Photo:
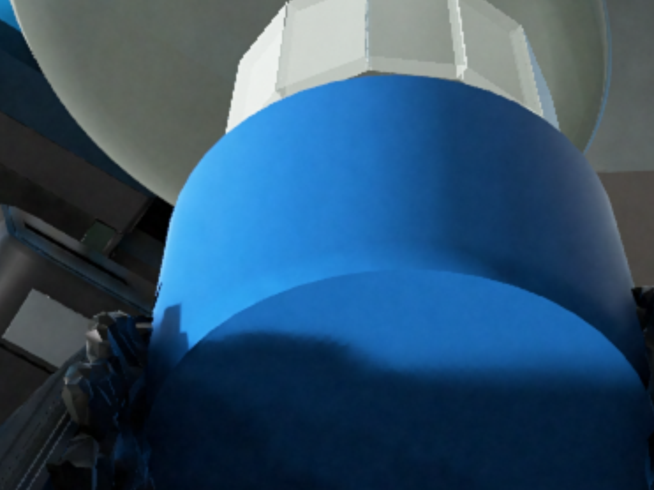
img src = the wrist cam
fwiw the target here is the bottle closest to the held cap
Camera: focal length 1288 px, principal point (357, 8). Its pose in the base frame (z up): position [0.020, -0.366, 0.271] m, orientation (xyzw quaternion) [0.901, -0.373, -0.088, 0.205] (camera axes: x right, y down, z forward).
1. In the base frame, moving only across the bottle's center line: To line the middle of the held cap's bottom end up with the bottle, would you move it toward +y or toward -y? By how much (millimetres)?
0.1 mm -y
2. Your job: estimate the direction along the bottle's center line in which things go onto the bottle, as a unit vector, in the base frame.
[0.00, 0.00, -1.00]
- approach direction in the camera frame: [0.01, -0.43, 0.90]
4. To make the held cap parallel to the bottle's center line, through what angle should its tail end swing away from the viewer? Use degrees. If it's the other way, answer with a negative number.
-3
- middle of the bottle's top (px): (393, 215)
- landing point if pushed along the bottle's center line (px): (391, 216)
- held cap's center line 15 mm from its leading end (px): (398, 399)
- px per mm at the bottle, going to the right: 11.2
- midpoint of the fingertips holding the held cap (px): (396, 372)
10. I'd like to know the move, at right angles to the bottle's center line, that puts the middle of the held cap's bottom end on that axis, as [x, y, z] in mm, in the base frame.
[0.2, -0.1, 0.0]
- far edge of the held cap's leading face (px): (397, 427)
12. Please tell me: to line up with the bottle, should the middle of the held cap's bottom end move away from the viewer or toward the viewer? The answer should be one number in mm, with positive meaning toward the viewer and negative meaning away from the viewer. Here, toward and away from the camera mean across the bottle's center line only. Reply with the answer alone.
0.1
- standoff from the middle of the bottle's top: 7.3 mm
